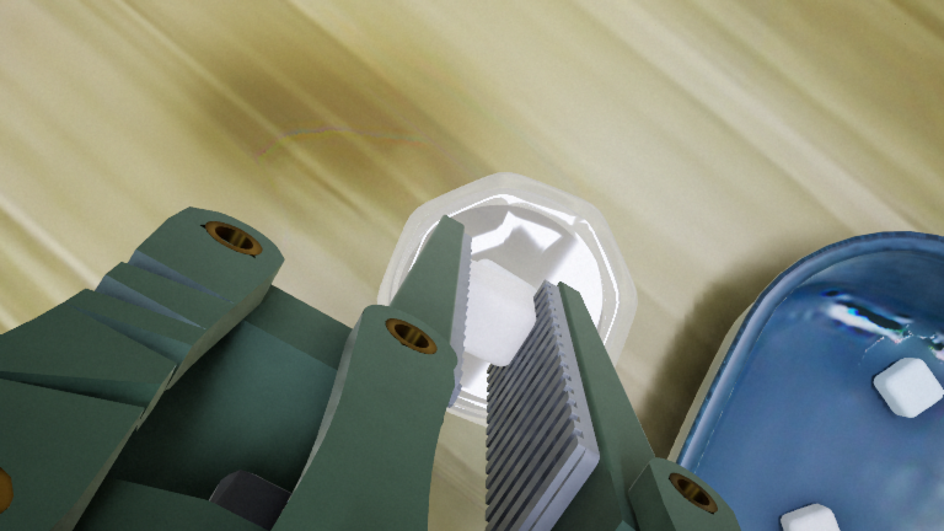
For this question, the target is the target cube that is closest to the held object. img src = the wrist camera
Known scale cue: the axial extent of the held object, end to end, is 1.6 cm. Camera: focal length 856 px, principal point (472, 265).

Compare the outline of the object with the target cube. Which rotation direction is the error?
Counterclockwise

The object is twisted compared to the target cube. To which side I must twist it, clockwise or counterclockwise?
Clockwise

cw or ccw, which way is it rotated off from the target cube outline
ccw

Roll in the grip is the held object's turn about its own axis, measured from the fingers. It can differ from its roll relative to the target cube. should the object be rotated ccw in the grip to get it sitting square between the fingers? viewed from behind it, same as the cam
no

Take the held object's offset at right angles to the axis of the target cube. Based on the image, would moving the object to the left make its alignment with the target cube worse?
Yes

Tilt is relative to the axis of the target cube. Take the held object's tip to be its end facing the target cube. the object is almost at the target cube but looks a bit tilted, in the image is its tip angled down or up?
its tip is angled up.

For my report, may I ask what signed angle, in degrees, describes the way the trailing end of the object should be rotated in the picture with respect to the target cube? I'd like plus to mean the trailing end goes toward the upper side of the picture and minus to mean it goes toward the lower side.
+21°
